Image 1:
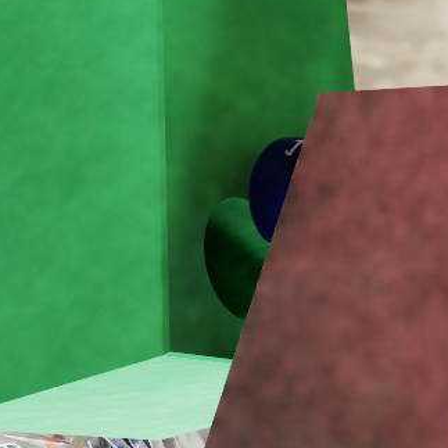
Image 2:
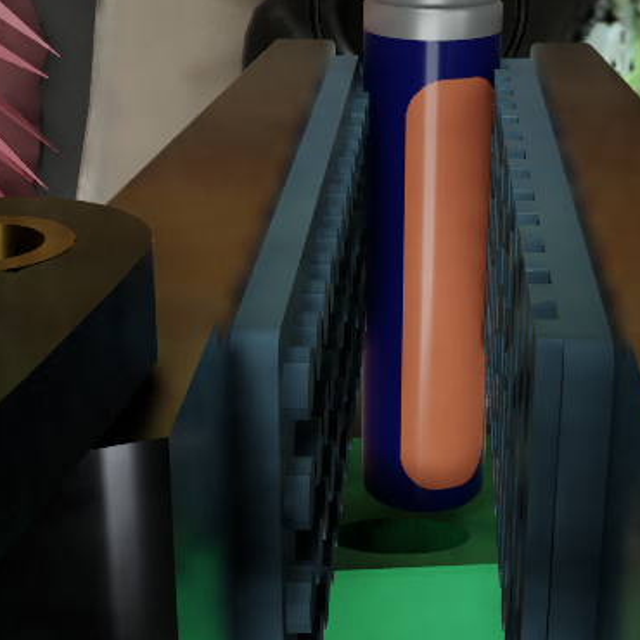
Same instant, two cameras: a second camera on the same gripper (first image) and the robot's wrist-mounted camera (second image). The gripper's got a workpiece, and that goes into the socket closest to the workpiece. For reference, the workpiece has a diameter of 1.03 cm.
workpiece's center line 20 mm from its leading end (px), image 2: [427, 262]

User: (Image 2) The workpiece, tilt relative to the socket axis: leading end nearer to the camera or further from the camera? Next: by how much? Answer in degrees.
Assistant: further, 15°

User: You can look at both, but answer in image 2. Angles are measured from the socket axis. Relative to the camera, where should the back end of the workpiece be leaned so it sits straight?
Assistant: Away from the camera
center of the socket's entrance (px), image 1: [244, 257]
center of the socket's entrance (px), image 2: [398, 535]

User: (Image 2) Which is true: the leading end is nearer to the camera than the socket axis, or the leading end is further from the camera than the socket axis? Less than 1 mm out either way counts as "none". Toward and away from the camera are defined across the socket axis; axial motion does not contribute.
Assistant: further
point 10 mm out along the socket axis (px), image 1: [326, 231]
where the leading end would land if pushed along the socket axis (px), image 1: [261, 198]
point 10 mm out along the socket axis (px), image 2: [399, 412]
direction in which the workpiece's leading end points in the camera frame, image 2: [0.00, 0.93, 0.37]
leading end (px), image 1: [281, 191]
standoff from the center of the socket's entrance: 2.5 mm

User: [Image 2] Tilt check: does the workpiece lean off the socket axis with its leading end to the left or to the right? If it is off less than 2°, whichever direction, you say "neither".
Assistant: neither

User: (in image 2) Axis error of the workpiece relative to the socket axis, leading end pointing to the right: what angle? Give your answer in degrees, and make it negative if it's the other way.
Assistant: -1
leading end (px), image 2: [422, 486]
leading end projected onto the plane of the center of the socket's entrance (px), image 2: [422, 515]
